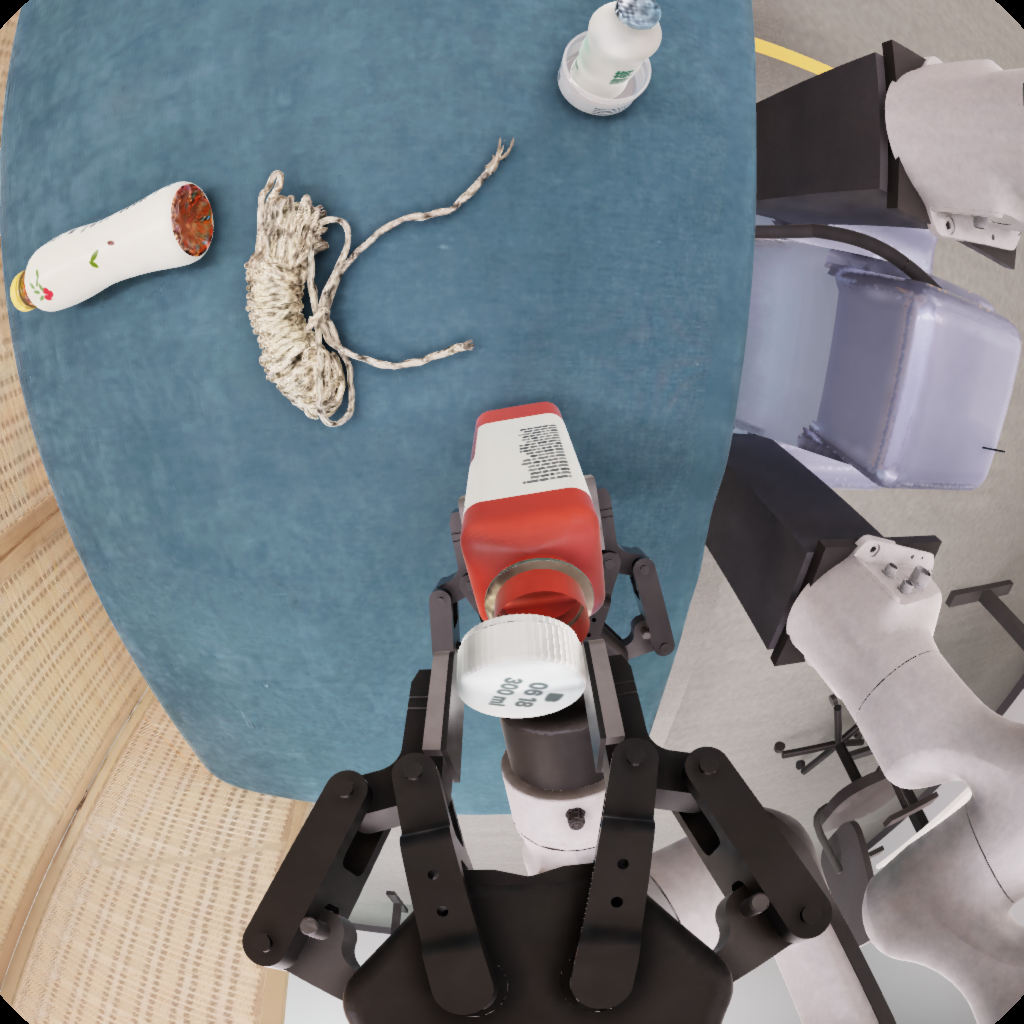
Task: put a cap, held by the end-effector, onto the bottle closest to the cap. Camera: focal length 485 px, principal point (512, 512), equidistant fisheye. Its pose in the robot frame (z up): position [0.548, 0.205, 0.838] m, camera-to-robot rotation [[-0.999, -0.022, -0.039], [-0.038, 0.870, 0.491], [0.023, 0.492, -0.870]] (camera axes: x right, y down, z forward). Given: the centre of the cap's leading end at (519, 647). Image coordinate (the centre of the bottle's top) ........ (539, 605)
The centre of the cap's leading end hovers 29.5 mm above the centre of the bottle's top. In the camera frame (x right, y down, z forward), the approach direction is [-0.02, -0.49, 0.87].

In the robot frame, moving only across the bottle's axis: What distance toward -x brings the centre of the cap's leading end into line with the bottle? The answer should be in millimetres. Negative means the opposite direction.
9

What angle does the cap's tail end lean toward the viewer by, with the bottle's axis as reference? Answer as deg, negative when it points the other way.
-12

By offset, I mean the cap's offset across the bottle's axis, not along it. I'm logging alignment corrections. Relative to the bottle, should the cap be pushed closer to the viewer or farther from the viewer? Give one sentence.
It should be pushed farther from the viewer.

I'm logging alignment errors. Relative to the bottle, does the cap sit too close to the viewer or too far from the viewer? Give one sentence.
It sits too close to the viewer.

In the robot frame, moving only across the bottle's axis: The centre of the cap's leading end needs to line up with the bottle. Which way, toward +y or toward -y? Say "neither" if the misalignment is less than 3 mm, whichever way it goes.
+y

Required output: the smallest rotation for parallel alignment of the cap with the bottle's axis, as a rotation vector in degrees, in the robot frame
[12, 1, 0]

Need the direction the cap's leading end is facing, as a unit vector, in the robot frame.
[0.02, -0.21, -0.98]

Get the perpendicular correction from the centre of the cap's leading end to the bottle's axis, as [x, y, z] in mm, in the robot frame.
[-9.2, 6.5, 0.0]

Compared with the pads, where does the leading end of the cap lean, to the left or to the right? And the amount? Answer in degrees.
0°

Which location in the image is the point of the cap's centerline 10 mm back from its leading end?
(521, 673)

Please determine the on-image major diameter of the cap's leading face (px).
118

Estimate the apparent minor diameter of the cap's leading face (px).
63

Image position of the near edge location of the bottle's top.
(537, 560)

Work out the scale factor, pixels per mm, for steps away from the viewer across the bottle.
1.9

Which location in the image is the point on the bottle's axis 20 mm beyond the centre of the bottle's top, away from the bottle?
(543, 641)

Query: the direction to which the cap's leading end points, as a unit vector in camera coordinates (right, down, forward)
[-0.04, -0.66, 0.75]

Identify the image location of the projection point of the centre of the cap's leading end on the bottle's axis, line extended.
(545, 660)
